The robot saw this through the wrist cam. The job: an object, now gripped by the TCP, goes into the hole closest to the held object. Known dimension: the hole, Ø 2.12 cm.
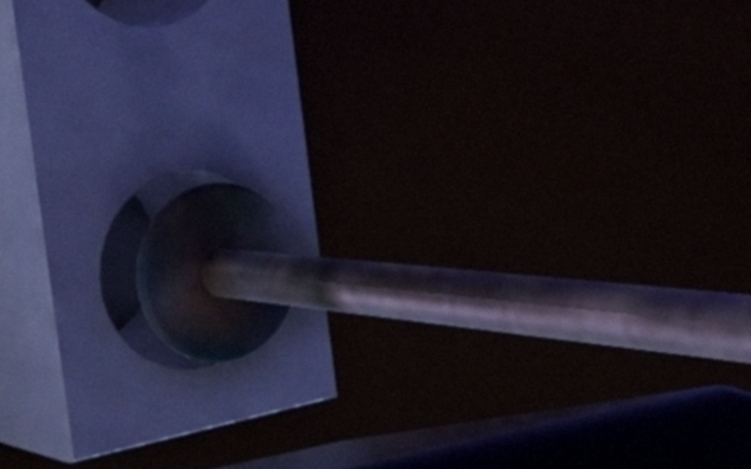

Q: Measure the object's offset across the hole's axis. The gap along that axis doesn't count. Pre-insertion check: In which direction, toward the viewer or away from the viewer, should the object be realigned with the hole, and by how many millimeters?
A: Toward the viewer, 2.0 mm

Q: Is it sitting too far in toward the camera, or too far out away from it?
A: Too far out away from it

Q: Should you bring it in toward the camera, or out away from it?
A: In toward the camera
